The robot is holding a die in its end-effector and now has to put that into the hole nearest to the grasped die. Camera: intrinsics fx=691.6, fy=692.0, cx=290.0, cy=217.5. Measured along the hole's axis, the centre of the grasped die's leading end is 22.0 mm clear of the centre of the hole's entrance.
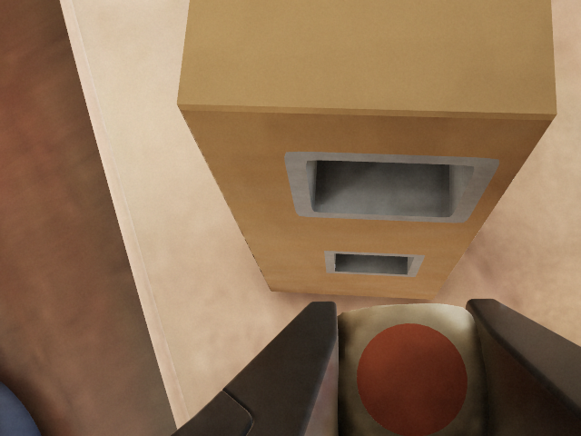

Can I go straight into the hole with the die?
No. Tilt the die's back end 5.4° left, pivoting on its leading end. Shift the die 3 mm left and 5 mm farther from the camera. Then push it straight in.
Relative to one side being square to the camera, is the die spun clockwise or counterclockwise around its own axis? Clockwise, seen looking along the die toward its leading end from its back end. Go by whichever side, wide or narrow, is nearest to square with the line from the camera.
Clockwise
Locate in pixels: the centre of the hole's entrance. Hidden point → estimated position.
(385, 191)
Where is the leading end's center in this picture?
(399, 313)
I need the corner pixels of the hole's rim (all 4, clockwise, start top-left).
(304, 159), (477, 165), (451, 217), (311, 212)
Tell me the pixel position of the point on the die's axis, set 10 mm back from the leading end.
(404, 379)
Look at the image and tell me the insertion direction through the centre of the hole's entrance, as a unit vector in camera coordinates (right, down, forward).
[0.07, -0.95, 0.29]
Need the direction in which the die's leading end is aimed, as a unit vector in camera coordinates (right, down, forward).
[-0.03, -0.96, 0.29]
